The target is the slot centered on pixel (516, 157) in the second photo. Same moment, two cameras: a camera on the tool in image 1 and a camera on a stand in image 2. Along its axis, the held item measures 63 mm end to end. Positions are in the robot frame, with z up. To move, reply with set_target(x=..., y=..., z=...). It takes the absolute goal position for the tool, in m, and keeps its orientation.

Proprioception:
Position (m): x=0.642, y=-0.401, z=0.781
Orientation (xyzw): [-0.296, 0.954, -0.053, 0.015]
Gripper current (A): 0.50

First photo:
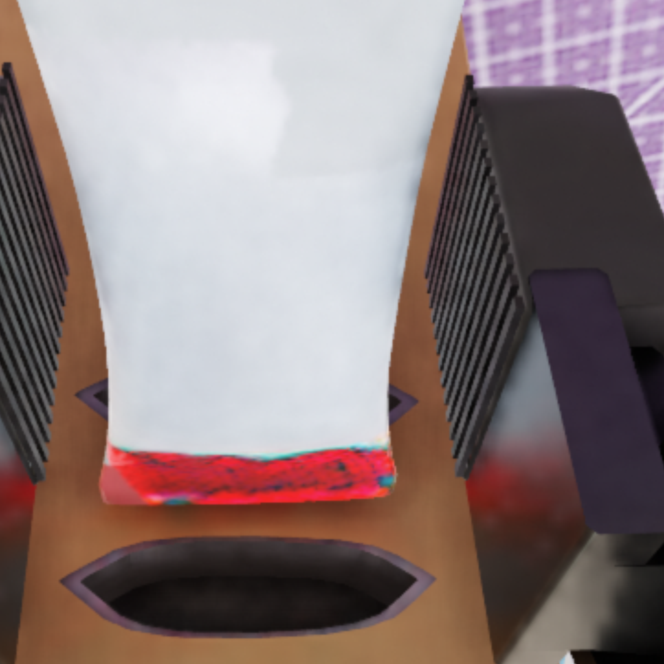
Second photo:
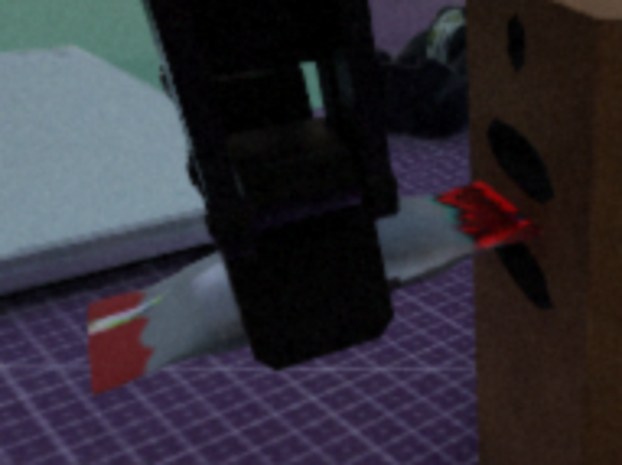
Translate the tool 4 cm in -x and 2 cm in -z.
set_target(x=0.602, y=-0.401, z=0.761)
